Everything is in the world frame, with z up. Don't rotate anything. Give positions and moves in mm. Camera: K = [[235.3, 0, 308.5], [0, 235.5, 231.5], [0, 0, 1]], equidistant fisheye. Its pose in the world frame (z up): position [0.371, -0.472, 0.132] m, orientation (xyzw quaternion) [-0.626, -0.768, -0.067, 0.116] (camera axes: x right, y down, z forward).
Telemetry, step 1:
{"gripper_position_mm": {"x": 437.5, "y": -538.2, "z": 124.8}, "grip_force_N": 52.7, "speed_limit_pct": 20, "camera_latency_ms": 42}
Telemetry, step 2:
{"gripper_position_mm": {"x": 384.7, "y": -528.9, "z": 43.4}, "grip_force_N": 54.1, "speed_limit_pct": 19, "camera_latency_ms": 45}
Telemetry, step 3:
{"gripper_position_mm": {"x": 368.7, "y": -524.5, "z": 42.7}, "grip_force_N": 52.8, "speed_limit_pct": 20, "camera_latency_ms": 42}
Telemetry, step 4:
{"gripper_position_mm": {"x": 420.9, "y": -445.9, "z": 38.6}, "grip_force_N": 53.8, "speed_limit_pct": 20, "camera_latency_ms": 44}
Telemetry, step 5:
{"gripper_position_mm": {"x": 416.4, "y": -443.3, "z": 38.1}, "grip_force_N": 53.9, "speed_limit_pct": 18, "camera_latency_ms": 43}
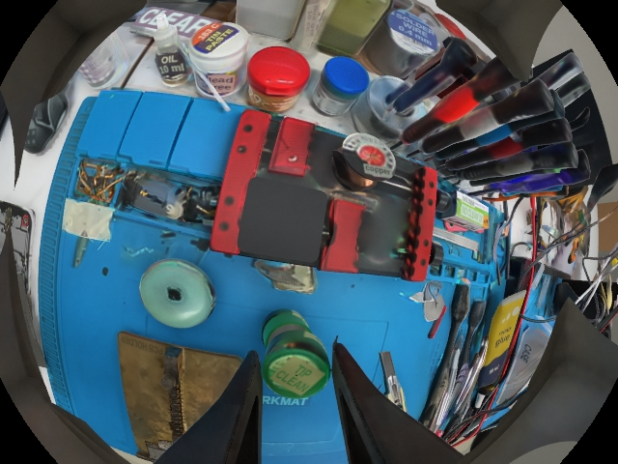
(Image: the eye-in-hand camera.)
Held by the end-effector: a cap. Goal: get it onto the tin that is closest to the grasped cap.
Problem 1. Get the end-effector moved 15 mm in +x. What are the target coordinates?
{"x": 431.4, "y": -443.3, "z": 38.1}
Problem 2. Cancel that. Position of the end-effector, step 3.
{"x": 368.7, "y": -524.5, "z": 42.7}
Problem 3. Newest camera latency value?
43 ms
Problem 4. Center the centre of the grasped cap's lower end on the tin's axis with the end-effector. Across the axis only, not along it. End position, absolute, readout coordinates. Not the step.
{"x": 414.0, "y": -444.5, "z": 38.1}
